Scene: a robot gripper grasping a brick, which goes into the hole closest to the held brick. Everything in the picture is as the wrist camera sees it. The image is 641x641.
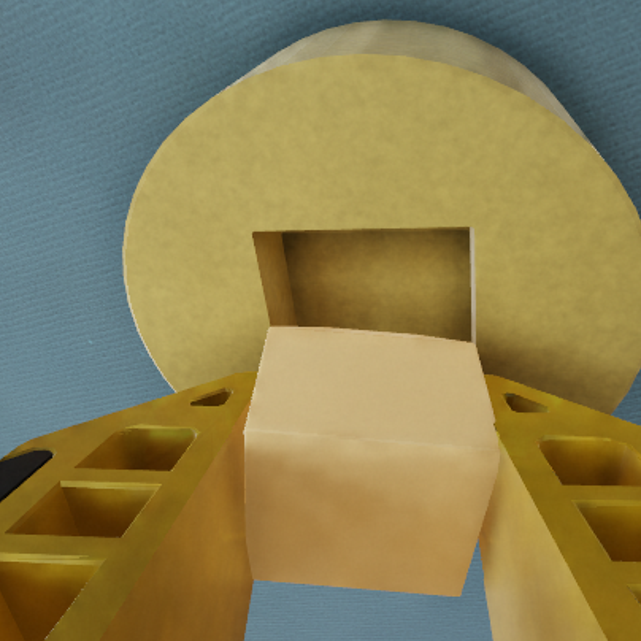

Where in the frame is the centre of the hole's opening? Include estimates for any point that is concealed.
(368, 320)
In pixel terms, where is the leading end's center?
(363, 386)
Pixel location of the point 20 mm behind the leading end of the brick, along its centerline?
(362, 493)
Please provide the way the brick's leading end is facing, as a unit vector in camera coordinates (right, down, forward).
[0.04, -0.44, 0.90]
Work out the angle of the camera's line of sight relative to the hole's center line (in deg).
38.8 degrees
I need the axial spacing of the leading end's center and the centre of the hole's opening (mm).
5.5 mm
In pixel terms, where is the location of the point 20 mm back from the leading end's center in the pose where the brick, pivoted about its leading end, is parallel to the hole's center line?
(345, 489)
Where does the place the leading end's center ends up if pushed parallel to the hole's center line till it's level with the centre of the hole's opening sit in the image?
(366, 364)
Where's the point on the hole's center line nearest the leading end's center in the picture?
(364, 341)
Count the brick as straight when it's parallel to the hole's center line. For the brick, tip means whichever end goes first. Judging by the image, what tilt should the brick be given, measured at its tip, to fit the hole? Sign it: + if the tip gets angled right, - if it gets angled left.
7.1°
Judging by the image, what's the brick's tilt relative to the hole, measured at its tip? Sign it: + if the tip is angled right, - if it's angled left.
-7.1°
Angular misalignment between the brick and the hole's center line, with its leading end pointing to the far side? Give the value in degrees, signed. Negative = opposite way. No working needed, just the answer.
-0.8
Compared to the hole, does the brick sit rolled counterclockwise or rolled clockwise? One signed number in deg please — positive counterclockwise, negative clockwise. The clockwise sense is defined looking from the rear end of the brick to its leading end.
-10.6
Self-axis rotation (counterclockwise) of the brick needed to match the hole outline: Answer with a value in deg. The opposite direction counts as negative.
10.6
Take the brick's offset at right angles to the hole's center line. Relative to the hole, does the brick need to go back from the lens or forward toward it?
Forward toward the lens, 10.0 mm.
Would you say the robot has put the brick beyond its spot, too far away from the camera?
Yes
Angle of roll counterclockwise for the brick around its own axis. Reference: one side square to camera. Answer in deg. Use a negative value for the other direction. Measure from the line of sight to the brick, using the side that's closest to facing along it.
-5.0
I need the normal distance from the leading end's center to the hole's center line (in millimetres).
10.1 mm
